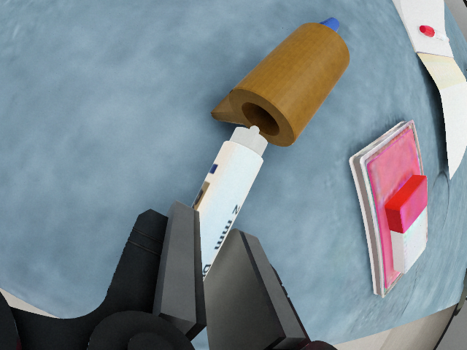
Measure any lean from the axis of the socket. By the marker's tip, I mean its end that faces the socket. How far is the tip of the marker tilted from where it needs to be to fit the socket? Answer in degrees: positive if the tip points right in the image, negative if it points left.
-13°
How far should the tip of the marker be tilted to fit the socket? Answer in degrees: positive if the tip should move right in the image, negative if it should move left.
+13°
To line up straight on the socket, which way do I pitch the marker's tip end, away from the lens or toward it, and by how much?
Away from the lens, 3°
